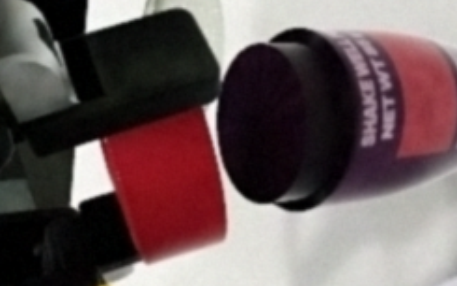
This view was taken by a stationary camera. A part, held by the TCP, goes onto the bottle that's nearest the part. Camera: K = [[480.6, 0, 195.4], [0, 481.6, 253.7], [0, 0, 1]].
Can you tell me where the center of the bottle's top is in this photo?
x=255, y=127
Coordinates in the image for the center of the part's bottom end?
x=193, y=145
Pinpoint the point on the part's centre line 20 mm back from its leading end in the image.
x=113, y=168
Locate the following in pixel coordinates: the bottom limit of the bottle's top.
x=259, y=204
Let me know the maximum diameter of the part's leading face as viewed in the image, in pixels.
214 px
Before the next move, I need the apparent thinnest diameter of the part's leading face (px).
33 px
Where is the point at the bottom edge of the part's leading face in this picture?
x=219, y=240
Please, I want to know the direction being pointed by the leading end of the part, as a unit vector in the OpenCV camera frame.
[0.95, -0.30, 0.10]
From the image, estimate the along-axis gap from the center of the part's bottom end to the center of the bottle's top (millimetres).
22.5 mm
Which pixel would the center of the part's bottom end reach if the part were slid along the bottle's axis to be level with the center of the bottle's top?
x=268, y=138
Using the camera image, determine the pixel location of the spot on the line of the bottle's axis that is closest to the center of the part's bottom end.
x=181, y=133
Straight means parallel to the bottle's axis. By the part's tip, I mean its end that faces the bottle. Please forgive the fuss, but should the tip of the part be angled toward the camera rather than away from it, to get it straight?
No
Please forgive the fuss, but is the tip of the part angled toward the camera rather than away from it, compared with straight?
Yes
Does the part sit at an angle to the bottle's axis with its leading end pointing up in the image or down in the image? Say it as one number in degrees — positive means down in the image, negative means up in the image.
-11
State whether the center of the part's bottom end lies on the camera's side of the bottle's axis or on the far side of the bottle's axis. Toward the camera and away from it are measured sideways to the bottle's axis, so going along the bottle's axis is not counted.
camera's side
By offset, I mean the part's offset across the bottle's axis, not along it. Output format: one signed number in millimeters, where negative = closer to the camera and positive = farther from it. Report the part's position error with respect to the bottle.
-5.8
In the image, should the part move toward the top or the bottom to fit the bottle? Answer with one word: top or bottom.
top
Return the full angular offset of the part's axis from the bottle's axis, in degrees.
21°
